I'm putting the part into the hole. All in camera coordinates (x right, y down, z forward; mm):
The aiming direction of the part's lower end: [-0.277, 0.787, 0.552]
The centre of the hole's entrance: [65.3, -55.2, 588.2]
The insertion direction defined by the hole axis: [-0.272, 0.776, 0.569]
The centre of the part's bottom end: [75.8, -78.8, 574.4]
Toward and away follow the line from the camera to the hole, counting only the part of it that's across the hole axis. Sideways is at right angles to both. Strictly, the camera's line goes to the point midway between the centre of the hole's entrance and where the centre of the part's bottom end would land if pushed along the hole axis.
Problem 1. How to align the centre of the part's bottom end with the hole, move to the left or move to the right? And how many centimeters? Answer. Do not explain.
left, 0.18 cm
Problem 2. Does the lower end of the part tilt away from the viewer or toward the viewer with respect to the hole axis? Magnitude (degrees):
toward, 1°
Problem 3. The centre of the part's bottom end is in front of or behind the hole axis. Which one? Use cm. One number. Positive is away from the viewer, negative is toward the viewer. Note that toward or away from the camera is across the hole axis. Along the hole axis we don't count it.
0.34
